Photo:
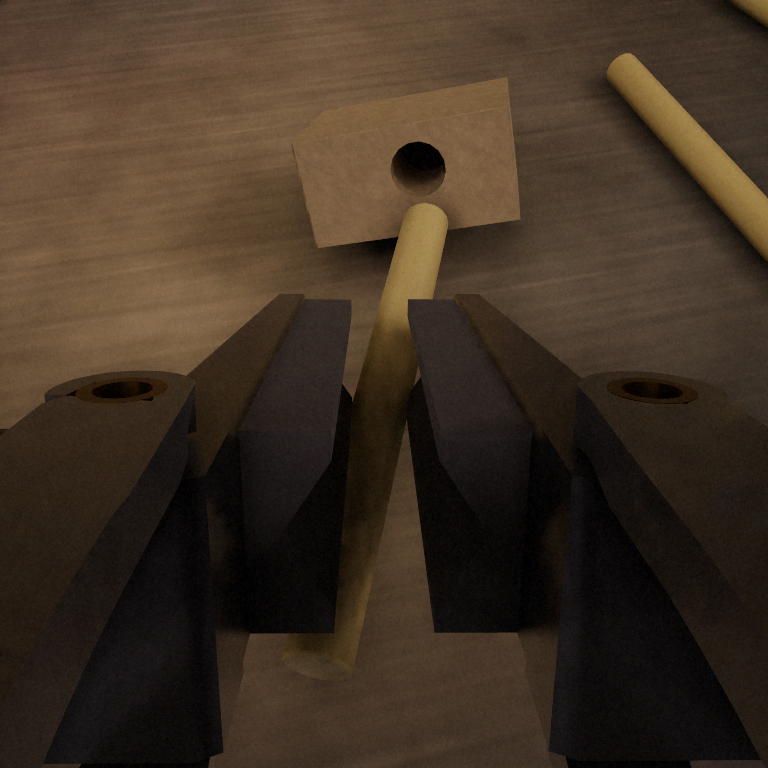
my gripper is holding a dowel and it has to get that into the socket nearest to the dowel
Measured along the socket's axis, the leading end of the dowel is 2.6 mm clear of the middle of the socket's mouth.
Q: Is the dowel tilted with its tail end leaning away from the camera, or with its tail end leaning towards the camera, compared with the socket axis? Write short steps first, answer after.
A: Leading end at (426,220)
50 mm back along its center line: (380,408)
If it were straight, that would be at (398,329)
The difference has a component of 89.2 px away from the camera
At about 5.46 px/mm, that's 89.2 / 5.46 = 16.3 mm
Its tail end leans asin(16.3 / 50) = 19° that way, so its leading end points towards the camera
=> away
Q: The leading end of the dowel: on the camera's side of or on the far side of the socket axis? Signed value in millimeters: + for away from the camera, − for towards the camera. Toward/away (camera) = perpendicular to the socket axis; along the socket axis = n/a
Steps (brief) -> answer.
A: Leading end at (426,220), socket at (417,170)
Gap along the axis ≈ 2.6 mm
Pushed straight in, it lands at (427,216)
Its miss has a component of 42.0 px away from the camera
Scale that way ≈ 4.77 px/mm
Offset = 42.0 / 4.77 = 8.8 mm
=> 8.8
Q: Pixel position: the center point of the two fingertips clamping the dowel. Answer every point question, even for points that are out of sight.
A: (379,360)
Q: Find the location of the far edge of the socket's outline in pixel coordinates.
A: (410,196)
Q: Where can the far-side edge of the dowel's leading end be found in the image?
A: (420,237)
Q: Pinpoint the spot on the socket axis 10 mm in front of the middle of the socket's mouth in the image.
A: (413,184)
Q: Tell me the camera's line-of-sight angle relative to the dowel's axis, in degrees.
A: 38°
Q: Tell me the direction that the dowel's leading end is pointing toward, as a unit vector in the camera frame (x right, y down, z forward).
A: [0.19, -0.76, 0.63]
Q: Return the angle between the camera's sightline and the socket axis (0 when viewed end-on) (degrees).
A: 16°
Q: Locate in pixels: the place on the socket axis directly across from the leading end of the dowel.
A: (416,173)
